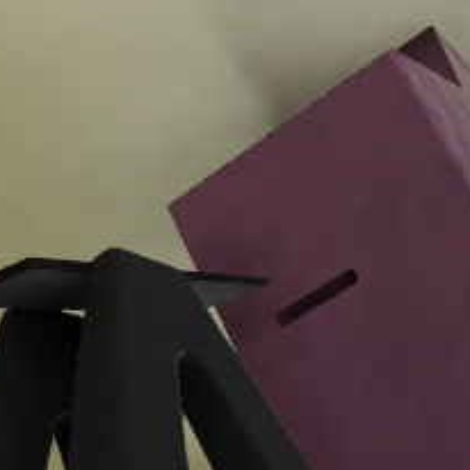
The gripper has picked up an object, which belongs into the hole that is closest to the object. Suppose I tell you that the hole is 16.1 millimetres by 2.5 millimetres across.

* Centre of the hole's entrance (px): (315, 298)
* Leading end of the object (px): (230, 295)
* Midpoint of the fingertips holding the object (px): (91, 287)
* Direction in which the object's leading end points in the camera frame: [0.55, 0.11, 0.83]
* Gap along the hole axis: 8.6 mm
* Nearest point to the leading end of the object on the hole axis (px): (293, 298)
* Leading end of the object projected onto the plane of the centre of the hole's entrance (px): (255, 296)

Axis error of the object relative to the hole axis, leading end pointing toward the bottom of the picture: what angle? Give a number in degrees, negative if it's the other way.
1

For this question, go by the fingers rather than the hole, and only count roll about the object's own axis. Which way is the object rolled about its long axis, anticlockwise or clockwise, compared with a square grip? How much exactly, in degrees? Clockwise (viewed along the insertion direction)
Clockwise, 6°

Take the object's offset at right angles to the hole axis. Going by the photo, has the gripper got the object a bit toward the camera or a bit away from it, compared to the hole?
A bit away from the camera, 11.1 mm.

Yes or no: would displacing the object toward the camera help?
Yes

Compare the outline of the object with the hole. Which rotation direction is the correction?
Counterclockwise

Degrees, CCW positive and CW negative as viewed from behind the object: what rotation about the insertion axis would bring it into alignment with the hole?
11°

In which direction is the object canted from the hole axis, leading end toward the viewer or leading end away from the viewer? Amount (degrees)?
0°

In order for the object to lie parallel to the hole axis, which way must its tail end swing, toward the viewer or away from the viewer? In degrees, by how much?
0°
